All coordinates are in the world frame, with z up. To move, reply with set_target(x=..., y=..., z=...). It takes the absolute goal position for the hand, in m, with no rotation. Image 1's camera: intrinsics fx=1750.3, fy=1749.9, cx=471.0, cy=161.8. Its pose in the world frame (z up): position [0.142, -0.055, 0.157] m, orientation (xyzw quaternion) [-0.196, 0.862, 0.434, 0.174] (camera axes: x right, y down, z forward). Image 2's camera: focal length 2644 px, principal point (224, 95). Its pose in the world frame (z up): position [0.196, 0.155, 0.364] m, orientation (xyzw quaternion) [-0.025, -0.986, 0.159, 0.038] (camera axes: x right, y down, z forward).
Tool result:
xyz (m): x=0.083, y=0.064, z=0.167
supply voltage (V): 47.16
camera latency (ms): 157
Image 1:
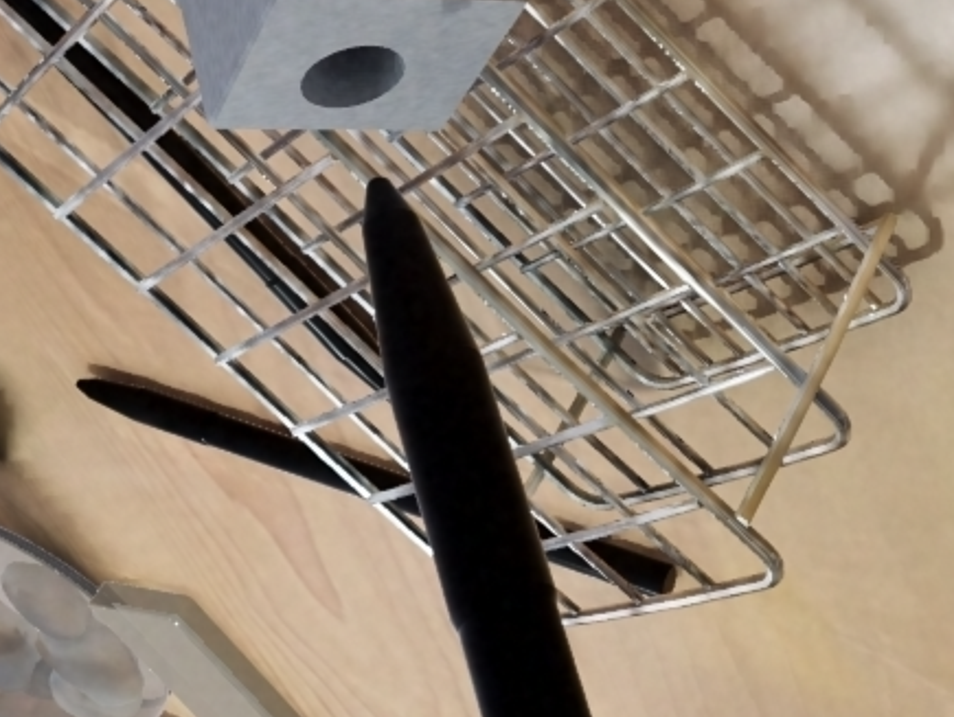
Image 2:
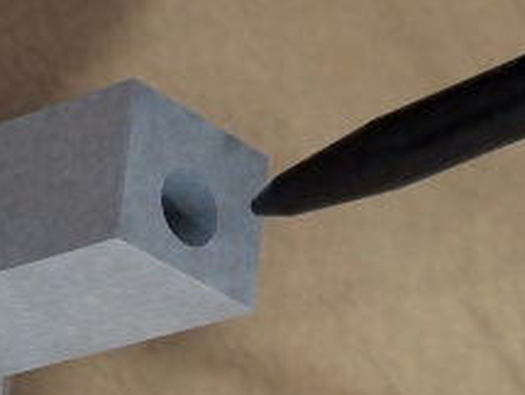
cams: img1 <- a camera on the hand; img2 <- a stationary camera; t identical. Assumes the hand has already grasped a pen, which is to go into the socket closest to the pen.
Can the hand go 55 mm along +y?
set_target(x=0.083, y=0.119, z=0.167)
